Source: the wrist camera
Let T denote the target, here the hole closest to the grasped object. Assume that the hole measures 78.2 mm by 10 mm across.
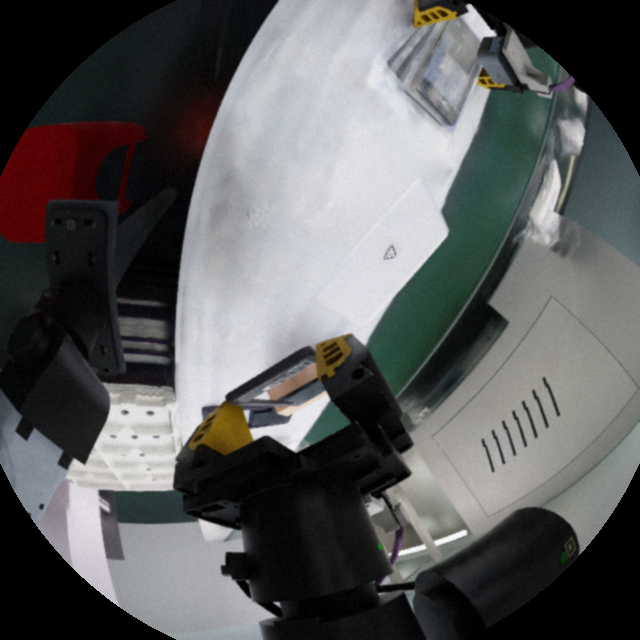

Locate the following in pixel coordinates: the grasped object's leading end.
(321,390)

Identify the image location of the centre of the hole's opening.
(307,387)

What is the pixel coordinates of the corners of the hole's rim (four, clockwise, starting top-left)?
(280,398), (330,370), (334,376), (283,404)

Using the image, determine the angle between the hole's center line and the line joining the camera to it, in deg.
18.5 deg

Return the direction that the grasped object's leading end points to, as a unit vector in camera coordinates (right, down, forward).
[0.25, 0.33, 0.91]

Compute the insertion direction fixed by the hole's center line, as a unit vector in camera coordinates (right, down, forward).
[0.20, 0.45, 0.87]

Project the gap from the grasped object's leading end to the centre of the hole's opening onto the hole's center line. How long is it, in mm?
Hard to tell at this size: probably 0 to 21 mm. A closer look would settle it.

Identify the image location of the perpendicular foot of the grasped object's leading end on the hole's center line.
(305,386)

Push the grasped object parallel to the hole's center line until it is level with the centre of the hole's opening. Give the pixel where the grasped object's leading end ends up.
(322,391)

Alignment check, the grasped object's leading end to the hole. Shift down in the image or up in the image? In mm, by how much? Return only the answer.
up, 5.3 mm

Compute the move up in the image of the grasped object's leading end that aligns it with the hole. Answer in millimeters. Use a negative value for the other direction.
5.3

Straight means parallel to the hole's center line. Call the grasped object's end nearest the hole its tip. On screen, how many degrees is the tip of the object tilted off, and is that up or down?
7.7°, up

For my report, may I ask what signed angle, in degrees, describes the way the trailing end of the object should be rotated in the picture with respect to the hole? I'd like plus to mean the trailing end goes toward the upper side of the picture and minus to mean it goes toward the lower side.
+7.7°

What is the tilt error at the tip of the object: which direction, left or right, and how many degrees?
Right, 2.7°

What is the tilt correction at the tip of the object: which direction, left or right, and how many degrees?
Left, 2.7°
